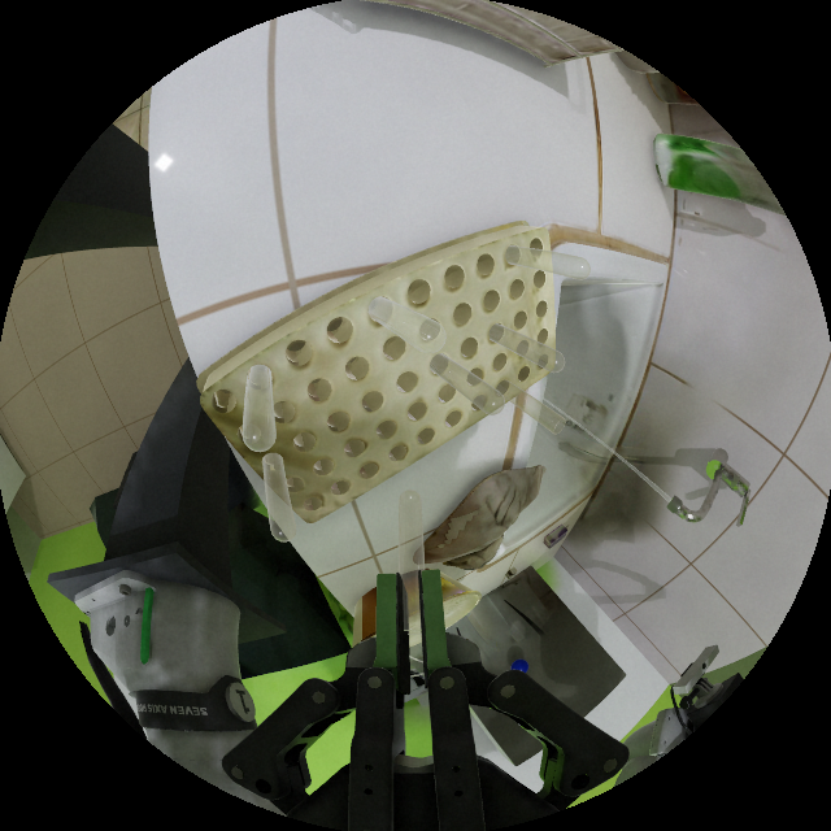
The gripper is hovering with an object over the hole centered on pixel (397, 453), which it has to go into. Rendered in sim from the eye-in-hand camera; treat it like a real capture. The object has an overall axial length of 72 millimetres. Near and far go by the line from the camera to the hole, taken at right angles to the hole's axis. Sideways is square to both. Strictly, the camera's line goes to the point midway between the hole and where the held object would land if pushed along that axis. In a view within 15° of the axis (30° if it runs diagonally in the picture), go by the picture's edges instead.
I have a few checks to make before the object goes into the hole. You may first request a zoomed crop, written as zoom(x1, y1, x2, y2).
zoom(290, 410, 460, 580)
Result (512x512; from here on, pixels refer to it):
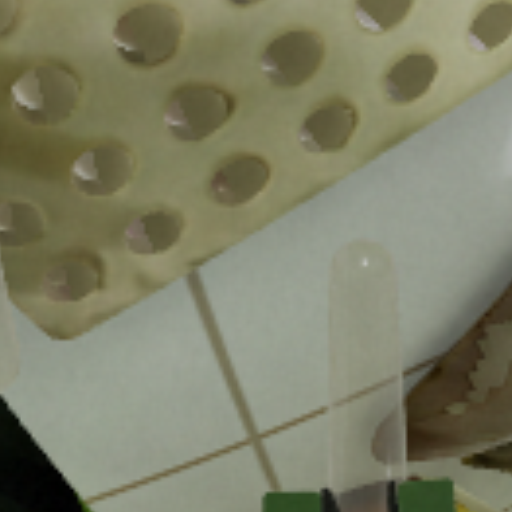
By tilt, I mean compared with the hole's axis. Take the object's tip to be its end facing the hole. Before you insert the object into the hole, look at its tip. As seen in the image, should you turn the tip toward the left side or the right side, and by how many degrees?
The left side, 24.3 degrees
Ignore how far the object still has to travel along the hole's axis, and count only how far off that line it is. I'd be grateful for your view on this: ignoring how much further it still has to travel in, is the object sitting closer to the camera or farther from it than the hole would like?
closer
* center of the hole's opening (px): (325, 129)
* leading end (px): (362, 245)
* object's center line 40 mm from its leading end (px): (367, 457)
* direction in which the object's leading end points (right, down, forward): [-0.03, -0.60, 0.80]
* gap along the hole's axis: 36 mm
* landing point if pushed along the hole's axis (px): (284, 123)
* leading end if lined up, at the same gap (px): (406, 247)
